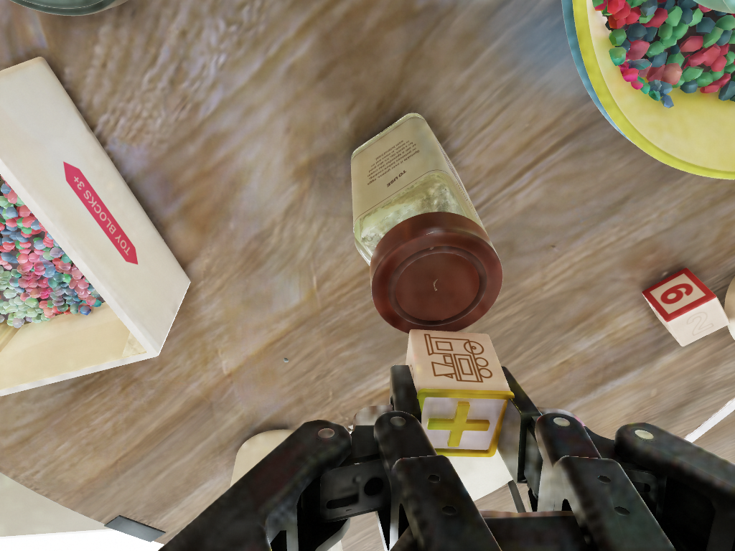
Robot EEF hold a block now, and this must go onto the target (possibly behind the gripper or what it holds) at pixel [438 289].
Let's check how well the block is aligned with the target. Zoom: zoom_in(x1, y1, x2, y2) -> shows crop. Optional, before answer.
zoom_in(270, 150, 630, 510)
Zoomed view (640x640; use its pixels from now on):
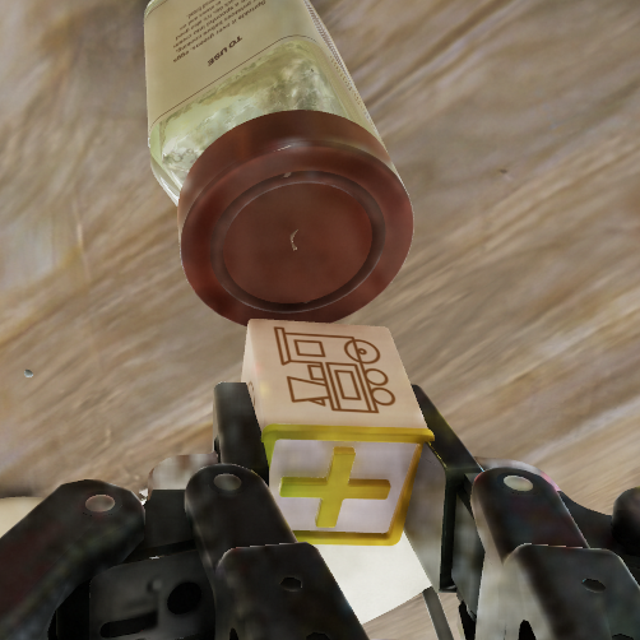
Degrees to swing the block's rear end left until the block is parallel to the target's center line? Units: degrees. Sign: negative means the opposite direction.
-1
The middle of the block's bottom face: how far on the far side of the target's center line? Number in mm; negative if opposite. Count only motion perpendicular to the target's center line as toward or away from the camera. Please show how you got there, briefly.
Leading end at [309, 376], target at [298, 248]
Gap along the axis ≈ 4.7 mm
Pushed straight on, it lands at [305, 360]
Its miss has a component of 109.8 px farther from the camera
Scale that way ≈ 3.67 px/mm
Offset = 109.8 / 3.67 = 29.9 mm
Answer: +29.9
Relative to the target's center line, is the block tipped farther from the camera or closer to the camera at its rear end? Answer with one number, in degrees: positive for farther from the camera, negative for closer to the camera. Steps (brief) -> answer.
If it were straight, the block would be seen about 48° from end-on
It's seen about 42° from end-on
Its rear end leans 48 - 42 = 6° closer to the camera, so its leading end points farther from the camera
Answer: -6
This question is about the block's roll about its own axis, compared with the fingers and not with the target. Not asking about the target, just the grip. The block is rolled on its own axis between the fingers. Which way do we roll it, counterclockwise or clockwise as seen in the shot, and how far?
Counterclockwise, 2°
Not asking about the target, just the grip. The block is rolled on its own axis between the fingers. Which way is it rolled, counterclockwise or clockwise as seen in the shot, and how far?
Clockwise, 2°
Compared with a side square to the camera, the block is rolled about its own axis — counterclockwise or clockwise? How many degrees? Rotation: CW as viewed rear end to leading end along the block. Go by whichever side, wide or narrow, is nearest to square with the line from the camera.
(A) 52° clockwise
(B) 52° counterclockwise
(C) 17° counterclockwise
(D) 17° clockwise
D
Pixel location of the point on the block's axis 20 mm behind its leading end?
[324, 449]
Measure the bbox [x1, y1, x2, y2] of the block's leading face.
[234, 316, 390, 431]
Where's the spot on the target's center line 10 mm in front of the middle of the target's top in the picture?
[308, 282]
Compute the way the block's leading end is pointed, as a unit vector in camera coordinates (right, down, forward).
[-0.01, -0.52, 0.86]
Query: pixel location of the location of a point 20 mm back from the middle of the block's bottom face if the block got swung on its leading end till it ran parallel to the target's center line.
[328, 455]
